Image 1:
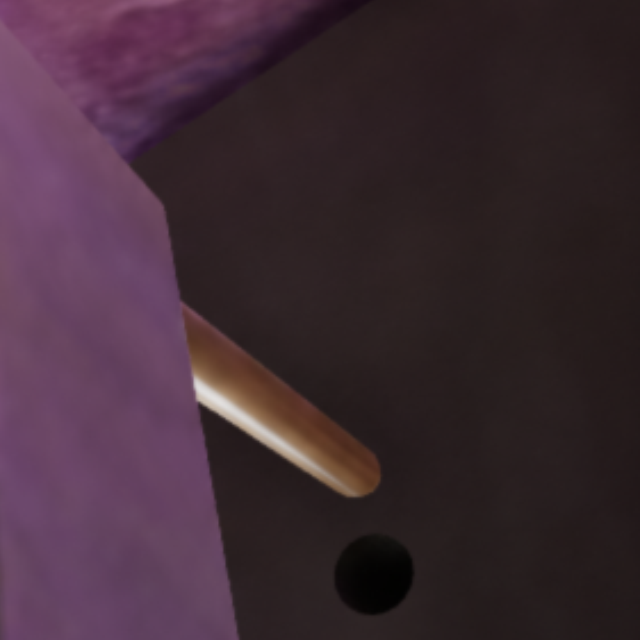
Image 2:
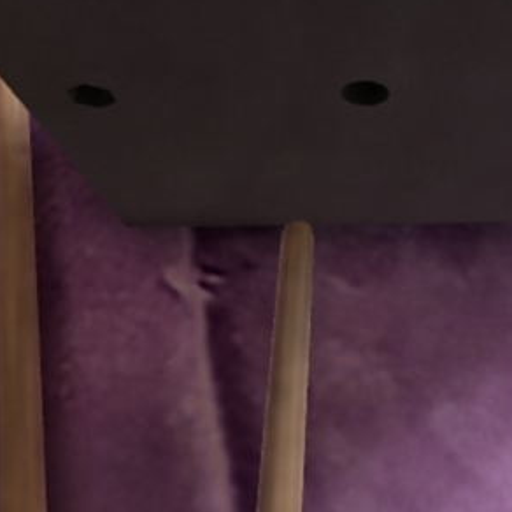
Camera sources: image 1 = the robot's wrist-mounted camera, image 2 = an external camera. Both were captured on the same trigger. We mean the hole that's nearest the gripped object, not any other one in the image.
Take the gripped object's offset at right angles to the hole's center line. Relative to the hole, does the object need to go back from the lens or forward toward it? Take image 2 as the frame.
Back from the lens, 1.5 mm.
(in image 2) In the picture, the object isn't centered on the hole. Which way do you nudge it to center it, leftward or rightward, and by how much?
Rightward, 8.4 mm
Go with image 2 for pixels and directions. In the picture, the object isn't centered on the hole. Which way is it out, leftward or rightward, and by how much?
Leftward, 8.4 mm
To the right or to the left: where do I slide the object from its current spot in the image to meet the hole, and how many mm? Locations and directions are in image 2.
To the right, 8.4 mm
